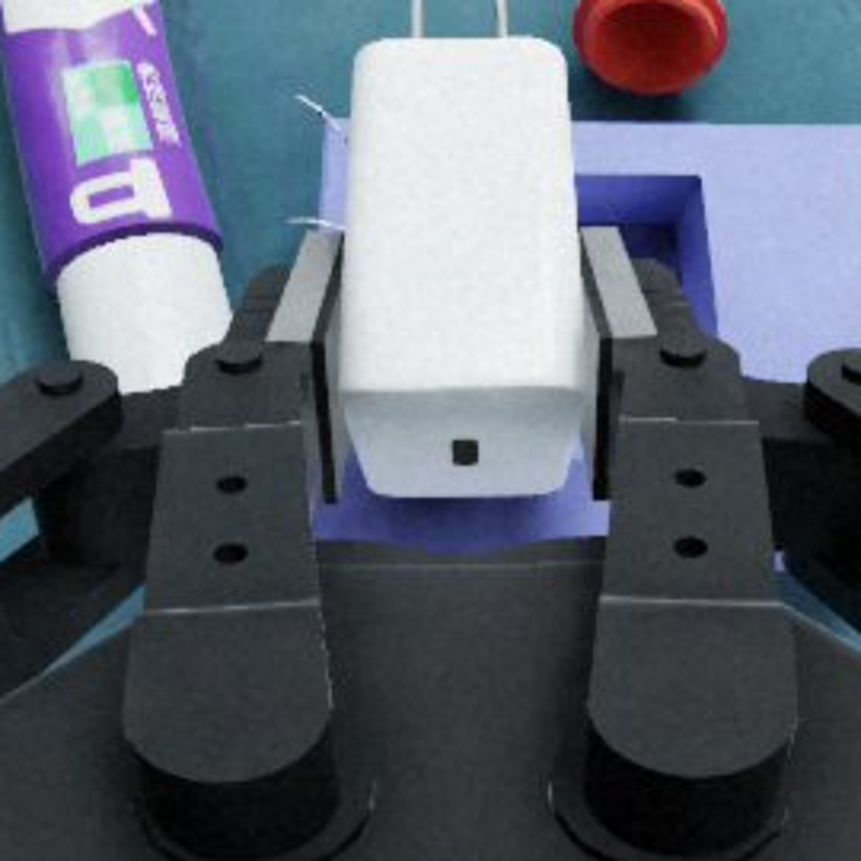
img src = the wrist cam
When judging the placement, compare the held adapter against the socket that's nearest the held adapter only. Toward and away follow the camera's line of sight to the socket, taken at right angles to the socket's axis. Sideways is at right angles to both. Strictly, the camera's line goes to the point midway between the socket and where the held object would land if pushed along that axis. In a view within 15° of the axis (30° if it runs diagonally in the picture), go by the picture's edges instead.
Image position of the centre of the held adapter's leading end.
(464, 348)
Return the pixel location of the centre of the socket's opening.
(628, 309)
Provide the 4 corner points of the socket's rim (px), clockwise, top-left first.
(532, 173), (700, 174), (730, 454), (543, 461)
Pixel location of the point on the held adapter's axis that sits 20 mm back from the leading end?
(463, 296)
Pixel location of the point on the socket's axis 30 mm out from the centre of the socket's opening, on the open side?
(665, 240)
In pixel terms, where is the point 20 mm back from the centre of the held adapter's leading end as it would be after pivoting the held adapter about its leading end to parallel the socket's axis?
(471, 306)
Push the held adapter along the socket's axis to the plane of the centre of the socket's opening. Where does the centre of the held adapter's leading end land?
(463, 356)
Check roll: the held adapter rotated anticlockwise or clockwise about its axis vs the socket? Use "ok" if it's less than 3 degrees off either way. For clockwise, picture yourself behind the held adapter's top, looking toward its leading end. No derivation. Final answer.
ok
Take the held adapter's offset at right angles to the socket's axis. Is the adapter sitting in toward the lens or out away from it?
in
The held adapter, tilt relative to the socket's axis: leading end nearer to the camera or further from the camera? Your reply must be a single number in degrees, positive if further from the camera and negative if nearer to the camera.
-3
